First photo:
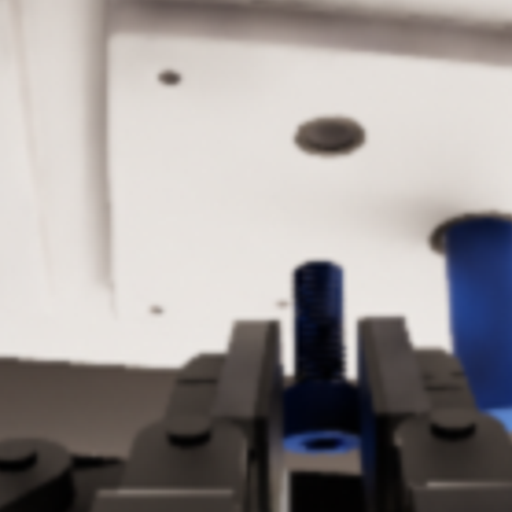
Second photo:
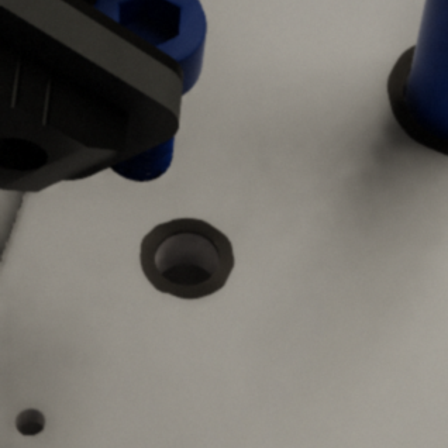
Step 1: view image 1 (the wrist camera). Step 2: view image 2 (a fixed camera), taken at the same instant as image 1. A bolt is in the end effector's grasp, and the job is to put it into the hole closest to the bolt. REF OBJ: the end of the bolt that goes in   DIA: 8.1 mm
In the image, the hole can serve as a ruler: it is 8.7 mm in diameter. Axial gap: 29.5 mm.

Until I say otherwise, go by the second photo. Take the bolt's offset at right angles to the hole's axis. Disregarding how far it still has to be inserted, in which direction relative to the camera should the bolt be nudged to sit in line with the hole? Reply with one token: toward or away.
away
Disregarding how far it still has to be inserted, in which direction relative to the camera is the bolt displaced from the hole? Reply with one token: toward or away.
toward
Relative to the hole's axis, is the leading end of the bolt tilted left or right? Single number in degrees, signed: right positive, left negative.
-3
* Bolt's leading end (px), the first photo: [317, 270]
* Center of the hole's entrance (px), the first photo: [330, 137]
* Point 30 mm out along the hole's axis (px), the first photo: [333, 289]
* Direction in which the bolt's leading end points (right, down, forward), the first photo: [-0.01, -0.90, 0.44]
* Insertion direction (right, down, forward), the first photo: [0.00, -0.88, 0.48]
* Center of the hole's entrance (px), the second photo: [187, 257]
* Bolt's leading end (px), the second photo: [139, 156]
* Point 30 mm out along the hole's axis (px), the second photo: [190, 141]
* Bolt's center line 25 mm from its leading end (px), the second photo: [147, 37]
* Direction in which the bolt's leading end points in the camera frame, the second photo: [-0.22, 0.48, 0.85]
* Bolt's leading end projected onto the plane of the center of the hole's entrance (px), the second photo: [140, 269]
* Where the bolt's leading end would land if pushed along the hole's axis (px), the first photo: [315, 117]
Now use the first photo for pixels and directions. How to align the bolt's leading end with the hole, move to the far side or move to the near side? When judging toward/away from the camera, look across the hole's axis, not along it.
Far side
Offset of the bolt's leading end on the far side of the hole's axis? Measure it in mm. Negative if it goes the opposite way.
-6.1
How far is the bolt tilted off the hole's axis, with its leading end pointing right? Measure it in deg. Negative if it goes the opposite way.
-1
